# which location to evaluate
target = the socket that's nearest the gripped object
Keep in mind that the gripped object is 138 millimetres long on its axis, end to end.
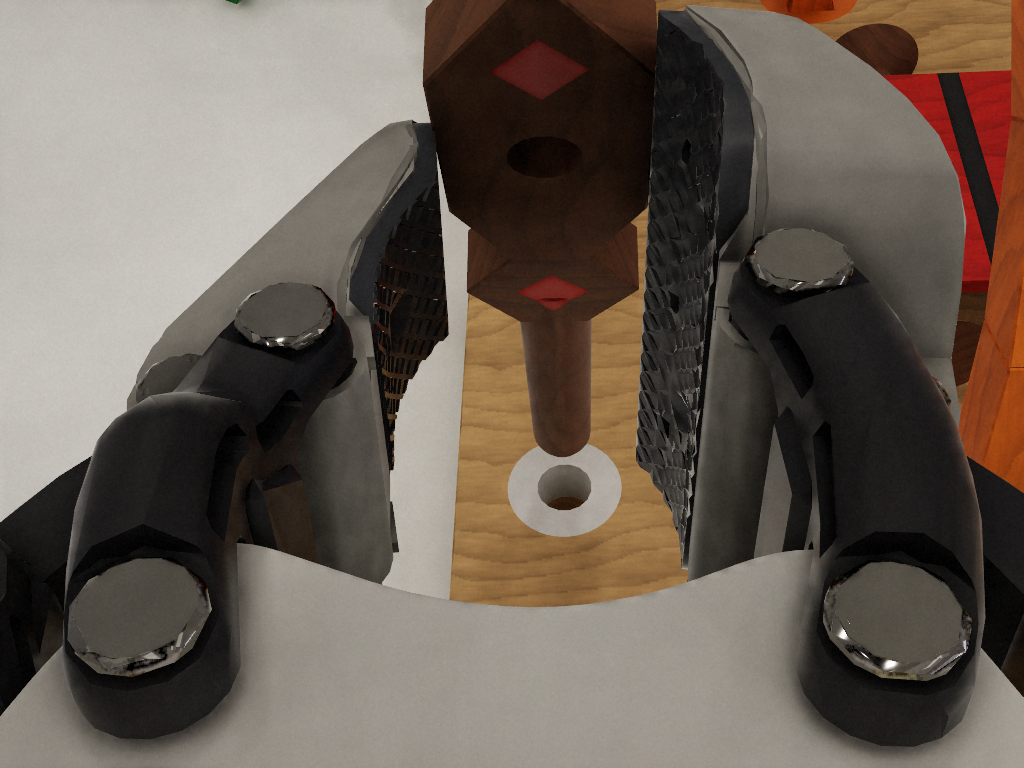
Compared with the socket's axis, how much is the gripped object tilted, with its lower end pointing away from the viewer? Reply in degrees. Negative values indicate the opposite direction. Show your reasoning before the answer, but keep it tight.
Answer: Lower end at [562, 436]
50 mm back along its center line: [556, 330]
If it were straight, that would be at [550, 261]
The difference has a component of 62.2 px toward the viewer
At about 4.72 px/mm, that's 62.2 / 4.72 = 13.2 mm
Its back end leans asin(13.2 / 50) = 15° that way, so its lower end points away from the viewer
=> 15
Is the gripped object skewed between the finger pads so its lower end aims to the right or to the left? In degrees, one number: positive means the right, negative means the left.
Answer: 1
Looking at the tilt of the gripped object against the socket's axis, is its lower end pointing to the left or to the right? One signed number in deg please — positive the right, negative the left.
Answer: 0
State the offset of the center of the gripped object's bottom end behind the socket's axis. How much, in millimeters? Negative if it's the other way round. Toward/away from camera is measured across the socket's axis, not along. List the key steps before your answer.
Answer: Lower end at [562, 436], socket at [564, 487]
Gap along the axis ≈ 22.9 mm
Pushed straight in, it lands at [566, 498]
Its miss has a component of 11.6 px toward the viewer
Scale that way ≈ 4.05 px/mm
Offset = 11.6 / 4.05 = 2.9 mm
=> -2.9
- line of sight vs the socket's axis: 32 deg
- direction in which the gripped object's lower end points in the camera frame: [0.06, 0.37, 0.93]
